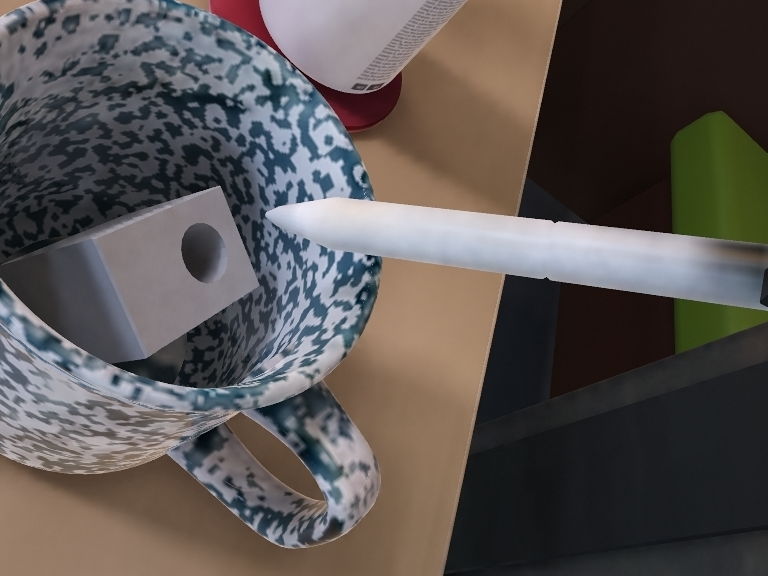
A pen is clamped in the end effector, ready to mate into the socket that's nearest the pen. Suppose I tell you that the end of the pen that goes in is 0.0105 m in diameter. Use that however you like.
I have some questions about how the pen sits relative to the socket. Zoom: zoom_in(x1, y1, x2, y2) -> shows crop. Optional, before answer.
zoom_in(80, 10, 500, 430)
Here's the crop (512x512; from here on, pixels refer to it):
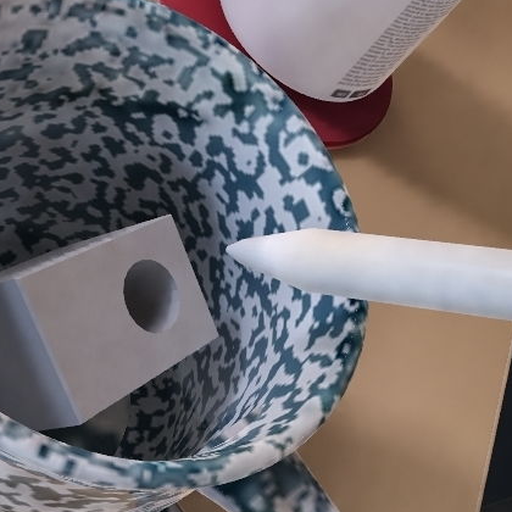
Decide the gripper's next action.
Swing the pen's tail end 18 degrees toward the top of the picture and 6 degrees to the near side, pivoting on its leading end. Shift the pen 4.8 mm toward the bottom of the picture and 4.1 mm to the far side. Then push it straight in.
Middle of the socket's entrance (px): (152, 296)
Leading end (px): (228, 249)
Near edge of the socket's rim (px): (125, 303)
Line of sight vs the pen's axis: 58 degrees
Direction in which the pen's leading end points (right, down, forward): [-0.91, -0.14, 0.38]
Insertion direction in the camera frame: [-0.83, 0.14, 0.53]
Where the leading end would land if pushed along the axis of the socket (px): (130, 275)
